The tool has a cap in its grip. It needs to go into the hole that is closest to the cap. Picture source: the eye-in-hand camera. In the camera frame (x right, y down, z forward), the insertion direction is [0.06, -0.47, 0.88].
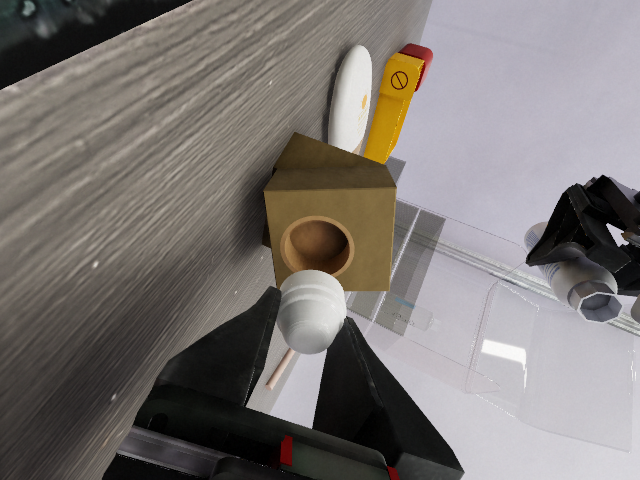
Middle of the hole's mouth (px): (317, 249)
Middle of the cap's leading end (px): (311, 296)
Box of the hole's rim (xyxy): [284, 220, 349, 276]
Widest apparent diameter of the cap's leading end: 65 px
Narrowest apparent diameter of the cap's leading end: 51 px
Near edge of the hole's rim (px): (320, 220)
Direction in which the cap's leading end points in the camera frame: [0.04, -0.48, 0.88]
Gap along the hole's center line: 24 mm
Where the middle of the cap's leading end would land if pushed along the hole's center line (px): (314, 270)
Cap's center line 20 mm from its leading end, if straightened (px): (308, 323)
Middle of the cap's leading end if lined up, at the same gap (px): (313, 273)
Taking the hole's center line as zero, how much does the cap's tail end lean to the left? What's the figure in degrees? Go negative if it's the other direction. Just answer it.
-1
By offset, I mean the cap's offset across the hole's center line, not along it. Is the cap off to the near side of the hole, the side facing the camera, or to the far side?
far
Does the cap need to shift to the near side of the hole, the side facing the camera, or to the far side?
near
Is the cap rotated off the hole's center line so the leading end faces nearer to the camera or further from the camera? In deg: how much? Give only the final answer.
1° nearer
